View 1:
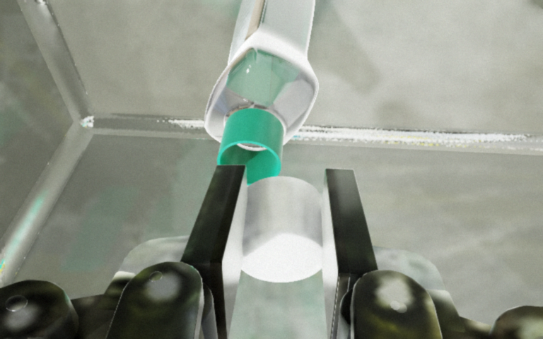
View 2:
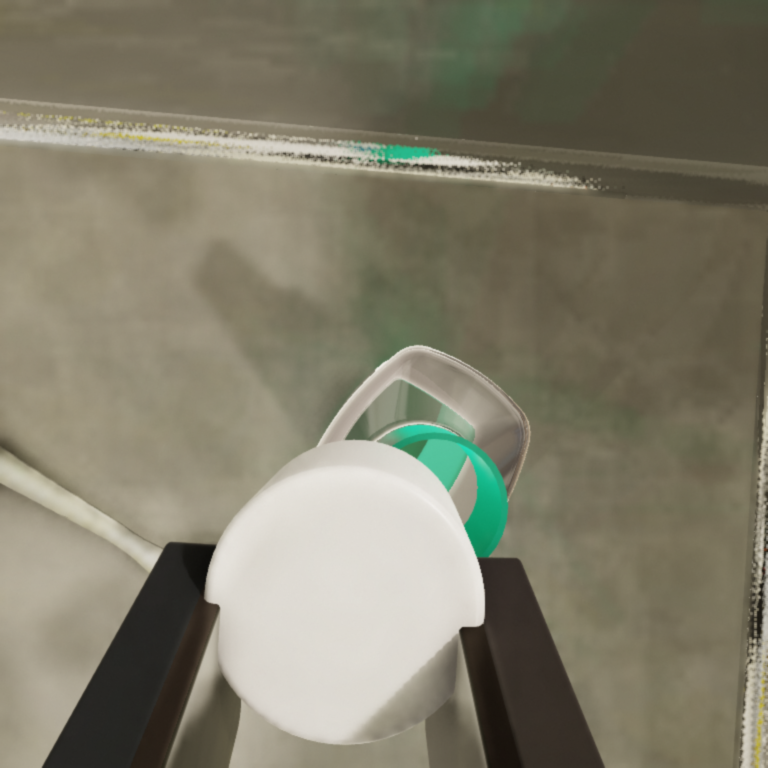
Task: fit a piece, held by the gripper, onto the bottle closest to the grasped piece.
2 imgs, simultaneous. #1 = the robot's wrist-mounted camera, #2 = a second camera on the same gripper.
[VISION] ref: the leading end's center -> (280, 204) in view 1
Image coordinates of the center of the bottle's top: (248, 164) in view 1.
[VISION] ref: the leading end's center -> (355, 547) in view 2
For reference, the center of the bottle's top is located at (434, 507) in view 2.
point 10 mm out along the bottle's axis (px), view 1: (245, 188)
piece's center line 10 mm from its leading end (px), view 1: (280, 233)
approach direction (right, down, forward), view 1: [0.08, -0.73, 0.68]
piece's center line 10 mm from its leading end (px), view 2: (349, 576)
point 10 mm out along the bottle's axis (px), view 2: (446, 523)
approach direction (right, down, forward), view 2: [-0.07, 0.00, 1.00]
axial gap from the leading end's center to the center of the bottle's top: 16.5 mm
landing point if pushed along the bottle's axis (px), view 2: (352, 516)
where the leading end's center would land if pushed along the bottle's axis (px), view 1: (283, 162)
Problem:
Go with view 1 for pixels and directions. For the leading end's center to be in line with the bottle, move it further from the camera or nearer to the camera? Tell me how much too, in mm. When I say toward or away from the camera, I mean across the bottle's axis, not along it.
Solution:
2.8 mm further
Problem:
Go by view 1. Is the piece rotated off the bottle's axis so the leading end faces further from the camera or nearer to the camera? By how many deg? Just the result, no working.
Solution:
2 degrees further
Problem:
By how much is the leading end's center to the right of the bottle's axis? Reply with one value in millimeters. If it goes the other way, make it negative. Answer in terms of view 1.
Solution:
10.7
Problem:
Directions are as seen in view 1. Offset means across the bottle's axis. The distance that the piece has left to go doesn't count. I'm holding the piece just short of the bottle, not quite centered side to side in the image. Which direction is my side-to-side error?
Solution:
Rightward.
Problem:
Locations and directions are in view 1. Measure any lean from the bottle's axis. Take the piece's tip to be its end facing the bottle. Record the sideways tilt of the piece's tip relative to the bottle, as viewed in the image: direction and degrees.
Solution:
Left, 4°
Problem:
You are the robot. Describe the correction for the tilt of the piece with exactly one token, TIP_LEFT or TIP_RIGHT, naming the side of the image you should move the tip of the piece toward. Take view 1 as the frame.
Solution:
TIP_RIGHT
